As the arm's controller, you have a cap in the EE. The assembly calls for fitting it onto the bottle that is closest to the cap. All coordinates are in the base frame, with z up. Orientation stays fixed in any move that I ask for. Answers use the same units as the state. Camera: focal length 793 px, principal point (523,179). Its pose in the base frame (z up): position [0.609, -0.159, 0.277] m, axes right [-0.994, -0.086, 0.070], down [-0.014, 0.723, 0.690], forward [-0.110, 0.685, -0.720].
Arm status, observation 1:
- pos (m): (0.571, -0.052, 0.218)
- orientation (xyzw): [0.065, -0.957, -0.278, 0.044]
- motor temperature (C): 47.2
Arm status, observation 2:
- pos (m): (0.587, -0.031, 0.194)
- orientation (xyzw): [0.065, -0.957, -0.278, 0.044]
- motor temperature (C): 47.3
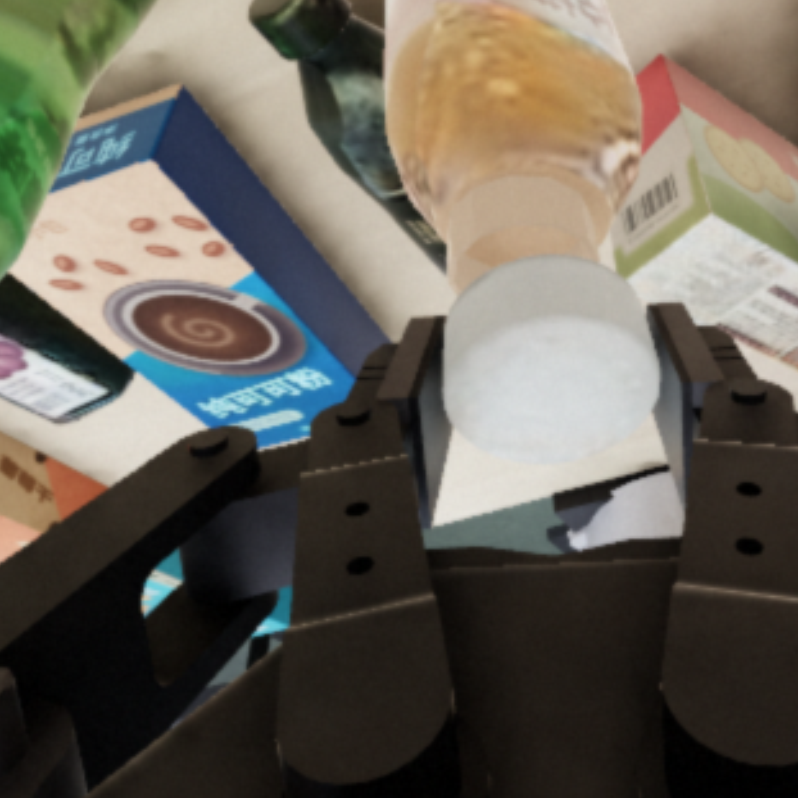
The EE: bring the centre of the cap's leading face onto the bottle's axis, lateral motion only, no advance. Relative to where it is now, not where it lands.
(0.002, 0.007, 0.000)
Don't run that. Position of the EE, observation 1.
(0.571, -0.052, 0.218)
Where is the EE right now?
(0.587, -0.031, 0.194)
